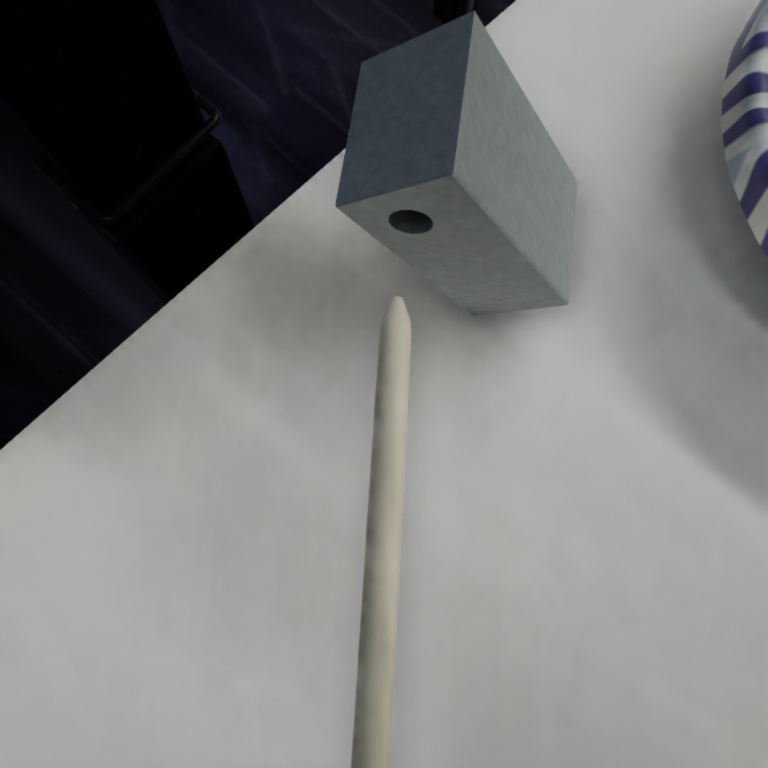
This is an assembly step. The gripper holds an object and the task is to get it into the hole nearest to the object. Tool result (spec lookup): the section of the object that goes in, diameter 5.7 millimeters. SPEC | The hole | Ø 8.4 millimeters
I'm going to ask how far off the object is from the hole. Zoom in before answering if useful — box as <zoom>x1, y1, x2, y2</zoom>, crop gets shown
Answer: <zoom>190, 150, 550, 510</zoom>
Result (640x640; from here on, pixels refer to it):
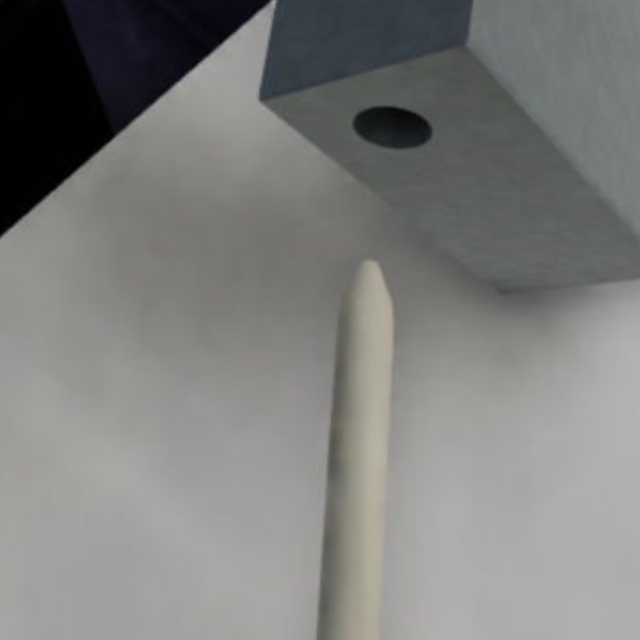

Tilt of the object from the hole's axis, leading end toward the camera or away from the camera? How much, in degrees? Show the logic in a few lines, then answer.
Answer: Leading end at x=368, y=263
30 mm back along its center line: x=351, y=563
If it were straight, that would be at x=324, y=560
The difference has a component of 0.2 px away from the camera
At about 1.19 px/mm, that's 0.2 / 1.19 = 0.2 mm
Its rear end leans asin(0.2 / 30) = 0° that way
Answer: 0 degrees

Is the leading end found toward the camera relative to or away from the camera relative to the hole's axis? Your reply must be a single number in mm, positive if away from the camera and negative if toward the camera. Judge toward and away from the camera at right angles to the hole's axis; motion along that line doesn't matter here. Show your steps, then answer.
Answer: Leading end at x=368, y=263, hole at x=392, y=128
Gap along the axis ≈ 16.4 mm
Pushed straight in, it lands at x=390, y=118
Its miss has a component of 9.2 px toward the camera
Scale that way ≈ 4.94 px/mm
Offset = 9.2 / 4.94 = 1.9 mm
Answer: -1.9
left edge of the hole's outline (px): x=352, y=122
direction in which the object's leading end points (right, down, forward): [0.06, -0.97, 0.24]
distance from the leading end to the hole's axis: 1.9 mm
